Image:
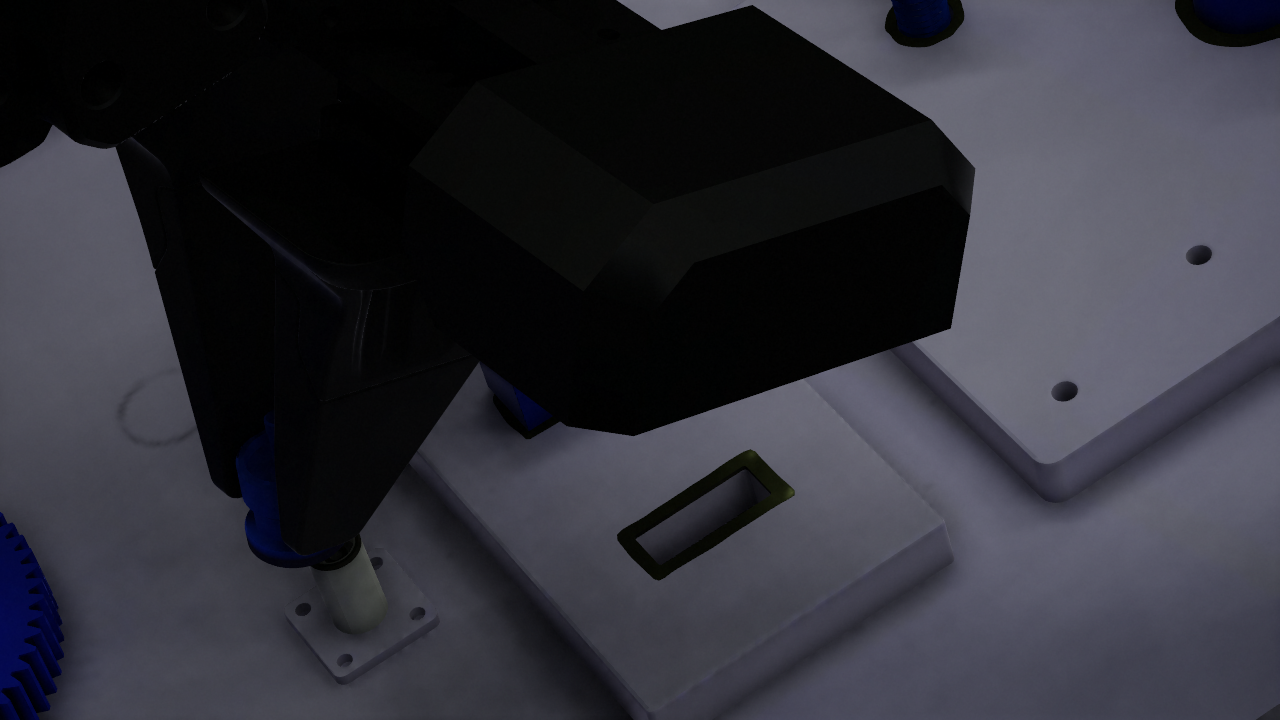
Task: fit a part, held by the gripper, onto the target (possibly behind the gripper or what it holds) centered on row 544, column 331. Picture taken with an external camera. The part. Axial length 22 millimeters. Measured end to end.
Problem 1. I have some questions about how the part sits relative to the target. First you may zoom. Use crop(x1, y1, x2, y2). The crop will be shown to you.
crop(210, 460, 390, 640)
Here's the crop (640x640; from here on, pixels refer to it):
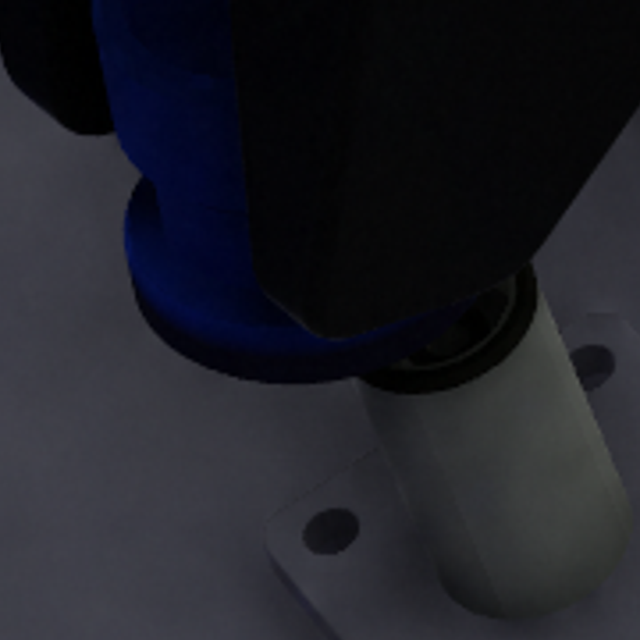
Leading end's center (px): (315, 267)
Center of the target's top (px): (432, 301)
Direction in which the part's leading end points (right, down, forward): [0.09, 0.76, 0.65]
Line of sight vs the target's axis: 43°
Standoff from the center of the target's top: 5.4 mm
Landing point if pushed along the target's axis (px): (352, 352)
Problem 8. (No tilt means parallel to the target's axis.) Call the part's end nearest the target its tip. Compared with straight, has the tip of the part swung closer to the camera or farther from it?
closer
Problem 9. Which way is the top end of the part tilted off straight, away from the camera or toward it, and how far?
Away from the camera, 4 degrees
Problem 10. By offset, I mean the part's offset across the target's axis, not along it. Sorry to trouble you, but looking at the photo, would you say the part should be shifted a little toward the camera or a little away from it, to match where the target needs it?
away
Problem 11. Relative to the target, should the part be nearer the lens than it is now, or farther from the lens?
Farther
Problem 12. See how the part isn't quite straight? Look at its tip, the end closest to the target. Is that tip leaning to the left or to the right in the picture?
Left
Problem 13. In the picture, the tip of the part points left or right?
left
